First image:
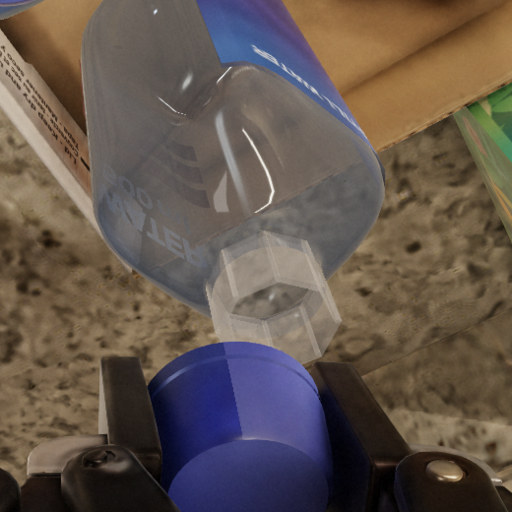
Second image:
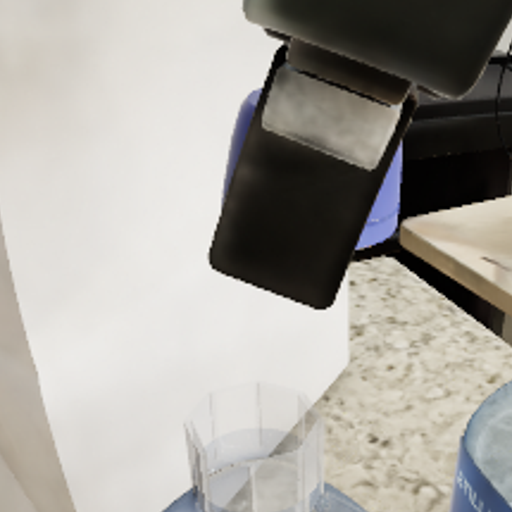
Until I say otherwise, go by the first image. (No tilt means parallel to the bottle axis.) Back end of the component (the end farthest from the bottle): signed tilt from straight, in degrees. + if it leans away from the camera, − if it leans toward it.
-4°
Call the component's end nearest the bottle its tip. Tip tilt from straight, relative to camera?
4° away from the camera.
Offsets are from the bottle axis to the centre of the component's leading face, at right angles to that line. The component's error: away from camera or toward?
Toward the camera.
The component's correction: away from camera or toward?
Away from the camera.
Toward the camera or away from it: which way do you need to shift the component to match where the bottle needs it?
Away
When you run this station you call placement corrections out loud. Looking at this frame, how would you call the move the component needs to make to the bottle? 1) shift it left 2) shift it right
2
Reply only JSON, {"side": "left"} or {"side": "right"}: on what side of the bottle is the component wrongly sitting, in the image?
{"side": "left"}
